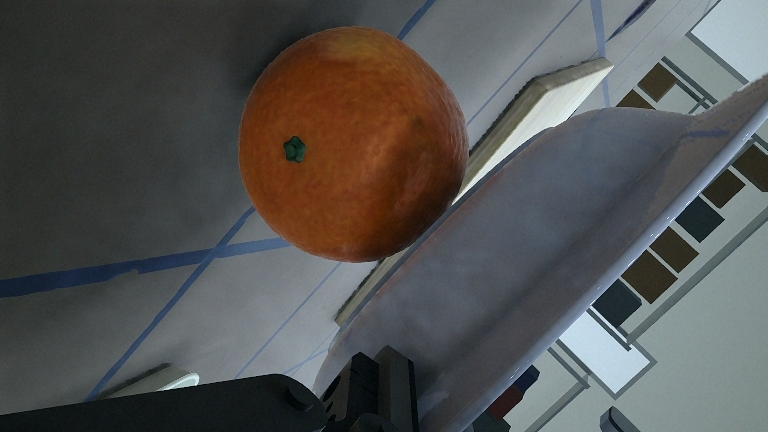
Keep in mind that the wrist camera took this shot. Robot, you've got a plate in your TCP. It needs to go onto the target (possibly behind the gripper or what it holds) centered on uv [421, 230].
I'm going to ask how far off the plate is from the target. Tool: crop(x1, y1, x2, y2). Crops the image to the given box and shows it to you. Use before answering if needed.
crop(240, 20, 640, 420)
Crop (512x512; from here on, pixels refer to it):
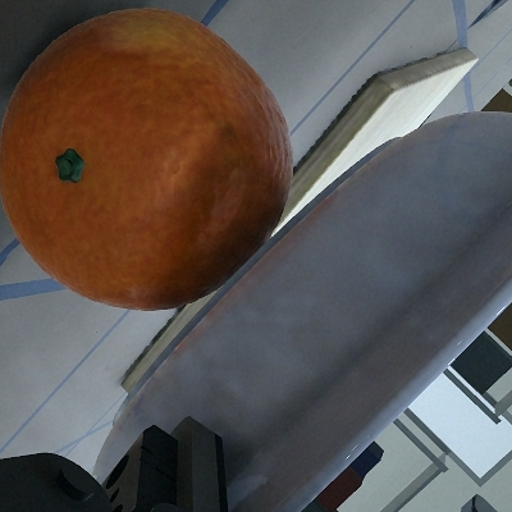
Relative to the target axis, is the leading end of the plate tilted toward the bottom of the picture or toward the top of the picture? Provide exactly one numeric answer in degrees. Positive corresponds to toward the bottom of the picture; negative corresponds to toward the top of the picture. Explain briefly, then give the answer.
Leading end at (259, 285)
30 mm back along its center line: (343, 369)
If it were straight, that would be at (343, 369)
The difference has a component of 0.0 px toward the bottom of the picture
At about 3.98 px/mm, that's 0.0 / 3.98 = 0.0 mm
Its back end leans asin(0.0 / 30) = 0° that way
Answer: 0
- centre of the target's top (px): (232, 269)
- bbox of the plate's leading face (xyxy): [111, 135, 402, 427]
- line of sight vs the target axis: 82°
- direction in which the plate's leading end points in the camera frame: [-0.69, -0.70, 0.18]
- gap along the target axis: 8.1 mm
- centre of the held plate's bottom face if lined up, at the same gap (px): (254, 291)
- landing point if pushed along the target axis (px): (236, 263)
